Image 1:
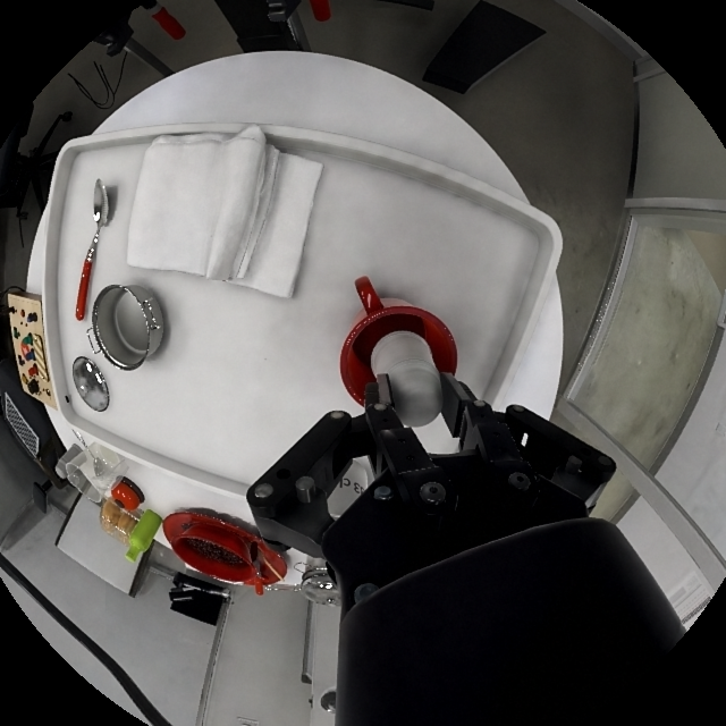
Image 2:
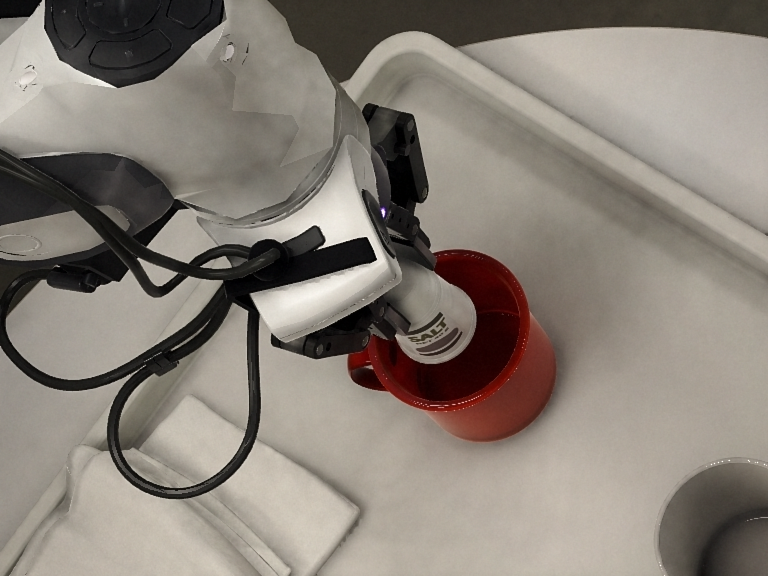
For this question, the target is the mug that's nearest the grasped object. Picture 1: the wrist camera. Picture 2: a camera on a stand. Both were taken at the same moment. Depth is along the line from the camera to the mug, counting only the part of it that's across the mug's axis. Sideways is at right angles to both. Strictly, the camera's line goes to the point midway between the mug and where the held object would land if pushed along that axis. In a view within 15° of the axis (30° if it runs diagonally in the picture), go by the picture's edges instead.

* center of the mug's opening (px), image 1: (401, 366)

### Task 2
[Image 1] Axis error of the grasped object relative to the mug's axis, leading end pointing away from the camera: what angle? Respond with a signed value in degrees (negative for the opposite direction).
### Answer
0.7
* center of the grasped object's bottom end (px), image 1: (401, 360)
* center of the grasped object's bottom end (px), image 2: (436, 324)
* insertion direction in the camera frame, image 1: [-0.03, -0.37, 0.93]
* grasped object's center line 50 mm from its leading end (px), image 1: (413, 390)
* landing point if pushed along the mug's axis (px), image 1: (401, 359)

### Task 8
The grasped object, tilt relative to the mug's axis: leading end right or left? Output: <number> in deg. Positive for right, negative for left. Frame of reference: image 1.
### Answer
0.2

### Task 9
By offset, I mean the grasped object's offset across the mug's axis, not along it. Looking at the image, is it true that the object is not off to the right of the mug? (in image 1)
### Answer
No
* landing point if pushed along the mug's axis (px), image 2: (437, 325)
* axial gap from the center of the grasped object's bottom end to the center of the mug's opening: 2 mm
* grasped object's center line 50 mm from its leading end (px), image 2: (405, 292)

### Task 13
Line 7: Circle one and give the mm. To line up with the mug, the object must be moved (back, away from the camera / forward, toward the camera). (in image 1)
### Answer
Back, away from the camera, 5 mm
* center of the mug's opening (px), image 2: (447, 327)

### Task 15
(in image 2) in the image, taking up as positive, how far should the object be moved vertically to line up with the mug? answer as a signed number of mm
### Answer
-2 mm

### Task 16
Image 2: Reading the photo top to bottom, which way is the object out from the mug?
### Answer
Toward the top
